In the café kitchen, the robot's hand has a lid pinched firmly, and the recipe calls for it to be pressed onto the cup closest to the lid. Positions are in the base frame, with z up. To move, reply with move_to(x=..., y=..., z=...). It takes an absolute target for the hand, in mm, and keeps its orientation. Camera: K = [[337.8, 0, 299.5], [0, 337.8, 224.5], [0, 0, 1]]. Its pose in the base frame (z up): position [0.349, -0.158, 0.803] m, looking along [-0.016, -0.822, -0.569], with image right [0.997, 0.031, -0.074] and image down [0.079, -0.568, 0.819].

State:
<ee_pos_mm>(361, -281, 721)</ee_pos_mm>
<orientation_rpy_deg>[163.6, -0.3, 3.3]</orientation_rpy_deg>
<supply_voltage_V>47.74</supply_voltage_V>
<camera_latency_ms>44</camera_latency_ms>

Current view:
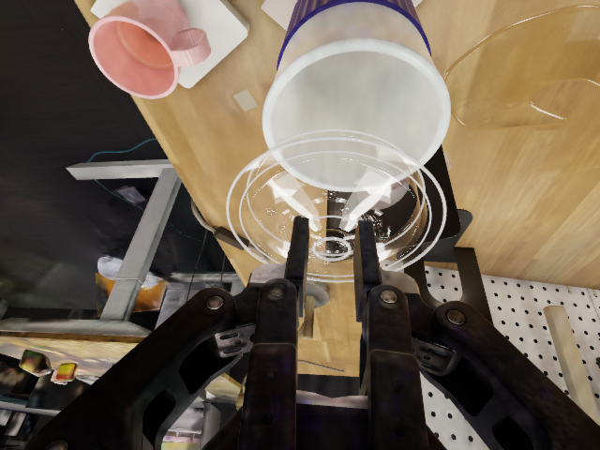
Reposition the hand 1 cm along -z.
move_to(x=361, y=-281, z=711)

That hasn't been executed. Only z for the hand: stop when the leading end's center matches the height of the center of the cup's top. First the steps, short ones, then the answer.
Now at (361, -281, 721)
Move by (0, 0, -33)
x: 361 + 0 = 361
y: -281 + 0 = -281
z: 721 - 33 = 688
So: move_to(x=361, y=-281, z=688)
